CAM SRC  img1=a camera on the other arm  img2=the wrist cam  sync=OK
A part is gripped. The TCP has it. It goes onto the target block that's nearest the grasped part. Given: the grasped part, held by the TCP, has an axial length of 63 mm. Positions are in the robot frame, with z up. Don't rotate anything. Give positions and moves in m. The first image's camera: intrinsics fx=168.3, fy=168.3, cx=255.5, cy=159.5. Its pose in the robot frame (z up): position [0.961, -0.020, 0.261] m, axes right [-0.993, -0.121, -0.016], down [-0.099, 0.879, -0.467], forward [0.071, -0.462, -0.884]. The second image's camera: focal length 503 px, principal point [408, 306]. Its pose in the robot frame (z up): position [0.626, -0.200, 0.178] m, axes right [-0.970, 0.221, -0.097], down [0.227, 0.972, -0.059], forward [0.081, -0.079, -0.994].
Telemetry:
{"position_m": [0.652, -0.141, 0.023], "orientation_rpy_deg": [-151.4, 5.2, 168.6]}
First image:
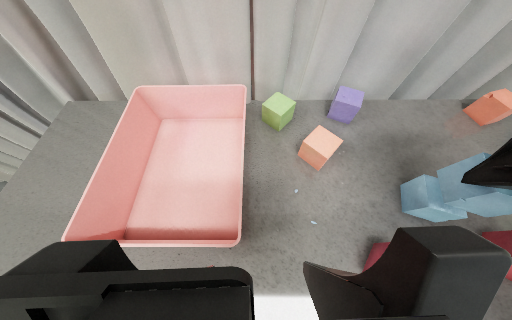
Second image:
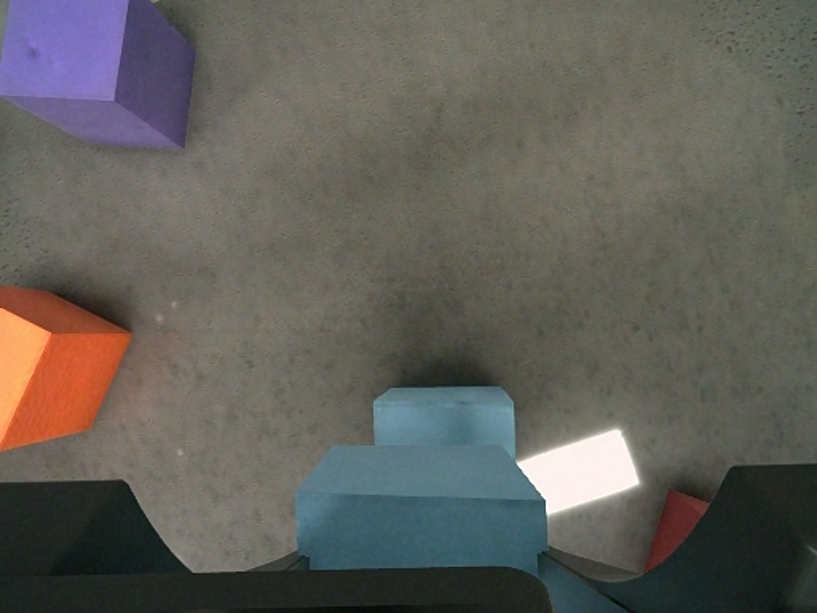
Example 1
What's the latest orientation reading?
[-151.4, 5.2, 168.6]
